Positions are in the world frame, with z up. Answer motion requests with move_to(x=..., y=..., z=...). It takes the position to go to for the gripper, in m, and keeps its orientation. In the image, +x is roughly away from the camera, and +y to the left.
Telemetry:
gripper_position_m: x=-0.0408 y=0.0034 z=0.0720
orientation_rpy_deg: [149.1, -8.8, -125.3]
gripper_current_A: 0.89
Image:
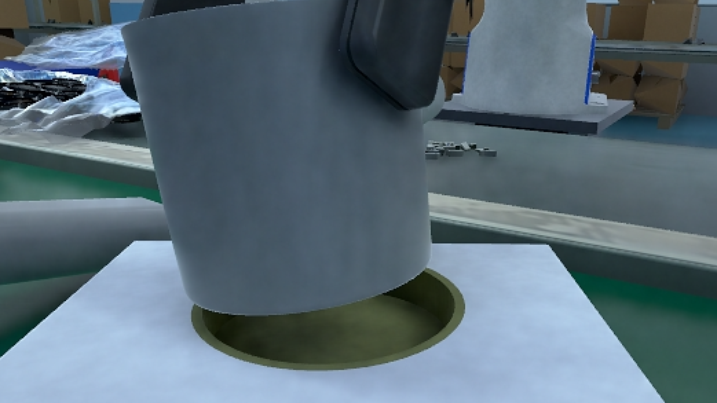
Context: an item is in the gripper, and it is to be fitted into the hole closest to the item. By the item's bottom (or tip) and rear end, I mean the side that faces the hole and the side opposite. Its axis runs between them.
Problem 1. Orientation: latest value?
[149.1, -8.8, -125.3]
